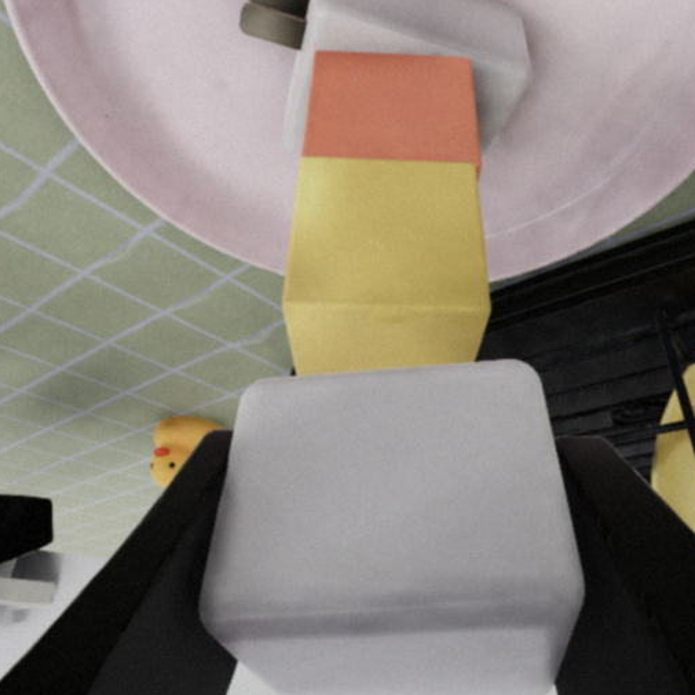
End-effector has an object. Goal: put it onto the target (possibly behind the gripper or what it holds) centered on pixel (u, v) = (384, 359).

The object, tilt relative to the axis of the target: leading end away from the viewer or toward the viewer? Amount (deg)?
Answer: 11° away

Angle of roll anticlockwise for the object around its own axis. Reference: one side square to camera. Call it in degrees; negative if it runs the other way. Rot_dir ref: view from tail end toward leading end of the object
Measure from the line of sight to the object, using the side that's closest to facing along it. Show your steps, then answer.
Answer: Across its leading end, its midline runs from [280, 447] to [525, 431]
Square to the camera, that would run from [277, 441] to [524, 437]
So it's rolled about 5° anticlockwise
Answer: 5

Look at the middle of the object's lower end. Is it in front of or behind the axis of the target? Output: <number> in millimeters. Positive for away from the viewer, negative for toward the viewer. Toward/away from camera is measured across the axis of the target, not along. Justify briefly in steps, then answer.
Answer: Leading end at [401, 439], target at [384, 359]
Gap along the axis ≈ 23.7 mm
Pushed straight on, it lands at [400, 290]
Its miss has a component of 68.5 px toward the viewer
Scale that way ≈ 3.08 px/mm
Offset = 68.5 / 3.08 = 22.2 mm
Answer: -22.2

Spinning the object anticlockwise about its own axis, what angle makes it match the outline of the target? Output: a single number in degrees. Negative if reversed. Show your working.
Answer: Across its leading end, its midline runs from [280, 447] to [525, 431]
Matched to the target, that would run from [276, 438] to [523, 440]
So it's rolled about 9° anticlockwise
Answer: -9

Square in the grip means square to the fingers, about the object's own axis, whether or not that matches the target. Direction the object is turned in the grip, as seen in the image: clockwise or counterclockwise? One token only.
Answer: counterclockwise
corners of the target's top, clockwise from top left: [279, 306], [493, 311], [463, 400], [299, 397]
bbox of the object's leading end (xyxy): [242, 348, 532, 504]
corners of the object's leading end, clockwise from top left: [242, 370], [532, 348], [519, 491], [306, 504]
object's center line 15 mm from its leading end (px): [403, 555]
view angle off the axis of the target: 62°
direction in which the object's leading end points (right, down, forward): [-0.02, -0.72, 0.69]
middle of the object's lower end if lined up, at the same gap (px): [382, 489]
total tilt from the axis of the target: 11°
